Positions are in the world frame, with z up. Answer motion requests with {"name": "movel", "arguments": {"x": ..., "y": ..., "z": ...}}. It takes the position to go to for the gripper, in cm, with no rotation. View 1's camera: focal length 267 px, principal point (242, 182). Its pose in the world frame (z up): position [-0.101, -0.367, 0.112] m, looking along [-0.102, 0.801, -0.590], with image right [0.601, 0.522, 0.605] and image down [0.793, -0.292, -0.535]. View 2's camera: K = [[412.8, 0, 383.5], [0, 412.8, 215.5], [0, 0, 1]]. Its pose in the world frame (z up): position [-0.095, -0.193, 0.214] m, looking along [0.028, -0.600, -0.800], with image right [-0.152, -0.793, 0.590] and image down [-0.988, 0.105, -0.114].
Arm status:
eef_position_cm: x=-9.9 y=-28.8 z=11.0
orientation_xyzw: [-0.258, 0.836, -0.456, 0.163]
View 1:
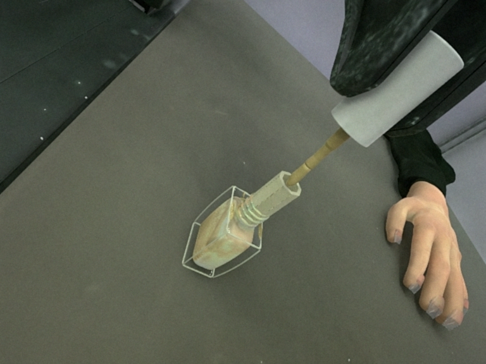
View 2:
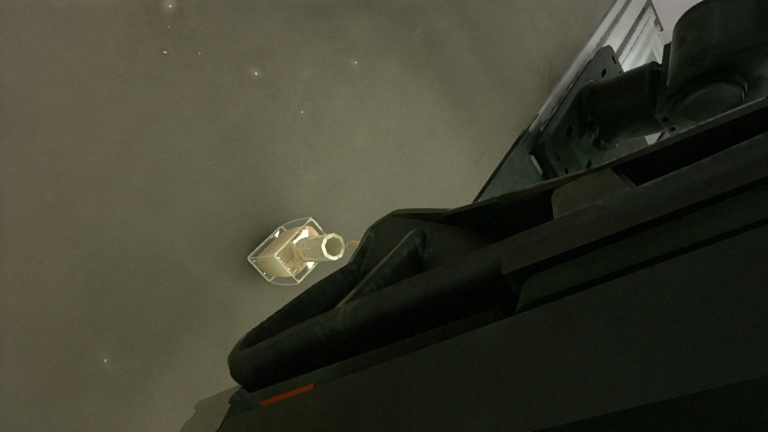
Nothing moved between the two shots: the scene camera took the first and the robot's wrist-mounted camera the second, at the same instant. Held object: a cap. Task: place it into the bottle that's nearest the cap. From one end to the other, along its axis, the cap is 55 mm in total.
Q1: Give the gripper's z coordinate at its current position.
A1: 11.0 cm
